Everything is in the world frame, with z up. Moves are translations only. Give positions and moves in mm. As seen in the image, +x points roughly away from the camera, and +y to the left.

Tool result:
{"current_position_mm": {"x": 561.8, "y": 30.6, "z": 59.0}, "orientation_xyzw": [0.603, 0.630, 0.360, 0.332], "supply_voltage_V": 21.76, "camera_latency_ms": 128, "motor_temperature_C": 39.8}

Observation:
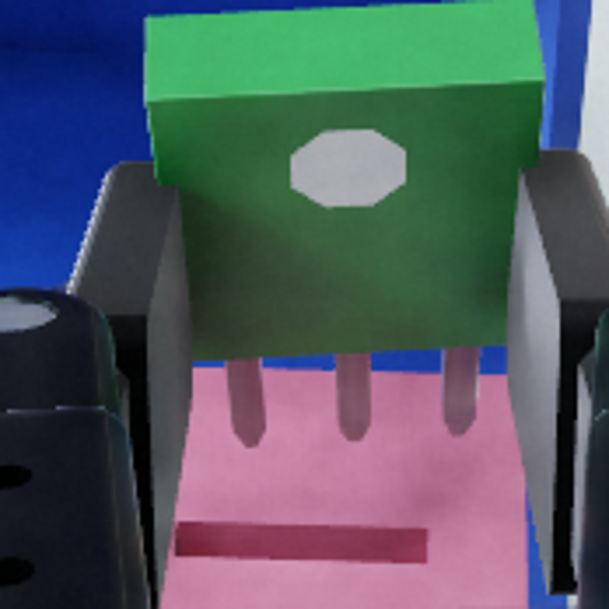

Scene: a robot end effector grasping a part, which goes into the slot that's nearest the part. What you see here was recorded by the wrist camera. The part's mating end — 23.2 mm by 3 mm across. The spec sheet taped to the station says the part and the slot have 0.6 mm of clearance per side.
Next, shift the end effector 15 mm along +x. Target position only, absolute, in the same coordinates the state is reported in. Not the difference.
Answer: {"x": 576.8, "y": 30.6, "z": 59.0}
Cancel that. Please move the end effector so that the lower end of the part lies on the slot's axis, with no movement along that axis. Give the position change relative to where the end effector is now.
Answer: {"x": -7.2, "y": 4.9, "z": 0.0}
